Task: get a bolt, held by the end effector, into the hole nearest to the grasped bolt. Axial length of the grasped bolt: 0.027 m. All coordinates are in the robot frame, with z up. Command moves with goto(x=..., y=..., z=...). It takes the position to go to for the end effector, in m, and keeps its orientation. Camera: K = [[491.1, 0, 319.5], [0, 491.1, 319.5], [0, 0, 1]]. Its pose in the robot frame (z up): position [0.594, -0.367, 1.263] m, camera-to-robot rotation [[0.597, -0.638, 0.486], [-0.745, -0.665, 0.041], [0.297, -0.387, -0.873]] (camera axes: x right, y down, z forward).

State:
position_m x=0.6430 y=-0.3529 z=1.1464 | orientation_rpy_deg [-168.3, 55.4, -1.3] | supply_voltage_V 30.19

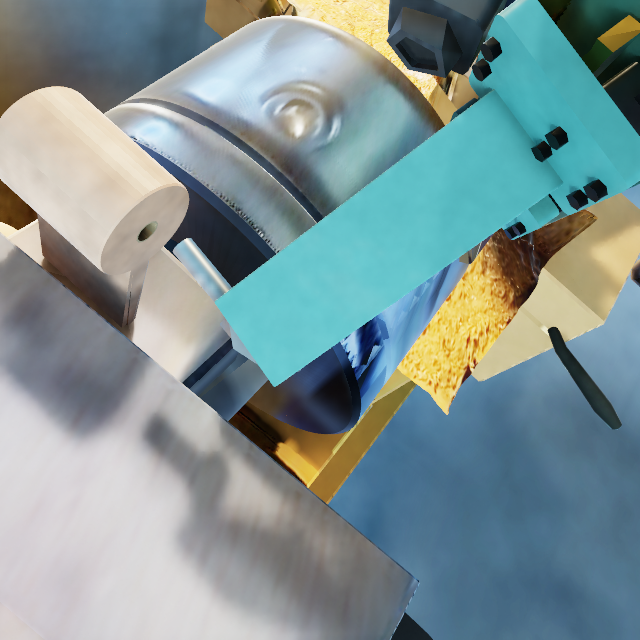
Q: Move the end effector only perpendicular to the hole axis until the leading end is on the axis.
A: goto(x=0.6429, y=-0.3529, z=1.1381)

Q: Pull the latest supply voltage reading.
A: 30.19 V
